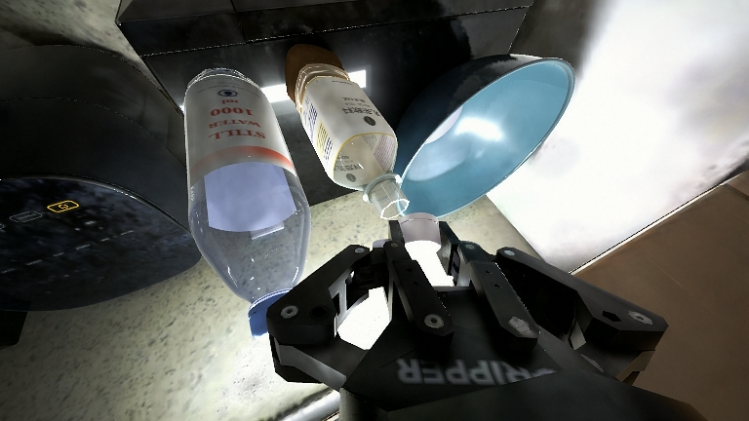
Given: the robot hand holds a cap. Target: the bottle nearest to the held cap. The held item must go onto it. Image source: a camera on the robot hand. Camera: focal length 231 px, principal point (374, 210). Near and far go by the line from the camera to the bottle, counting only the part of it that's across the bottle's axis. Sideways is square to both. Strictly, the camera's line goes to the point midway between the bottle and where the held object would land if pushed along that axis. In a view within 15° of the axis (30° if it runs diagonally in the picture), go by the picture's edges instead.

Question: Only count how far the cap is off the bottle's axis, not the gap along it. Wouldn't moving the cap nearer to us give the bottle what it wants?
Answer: Yes
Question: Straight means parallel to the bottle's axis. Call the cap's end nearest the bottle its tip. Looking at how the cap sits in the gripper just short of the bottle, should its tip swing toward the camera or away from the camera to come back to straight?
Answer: Its tip should swing 11° toward the camera.
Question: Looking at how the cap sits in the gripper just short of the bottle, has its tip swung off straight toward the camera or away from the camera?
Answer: Its tip has swung 11° away from the camera.
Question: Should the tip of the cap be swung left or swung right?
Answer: It should be swung left.
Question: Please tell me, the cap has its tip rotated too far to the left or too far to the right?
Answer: Too far to the right.
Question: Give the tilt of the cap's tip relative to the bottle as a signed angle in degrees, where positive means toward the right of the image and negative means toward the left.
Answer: +24°
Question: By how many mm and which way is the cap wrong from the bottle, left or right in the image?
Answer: 8.5 mm right
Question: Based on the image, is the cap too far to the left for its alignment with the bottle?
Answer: No
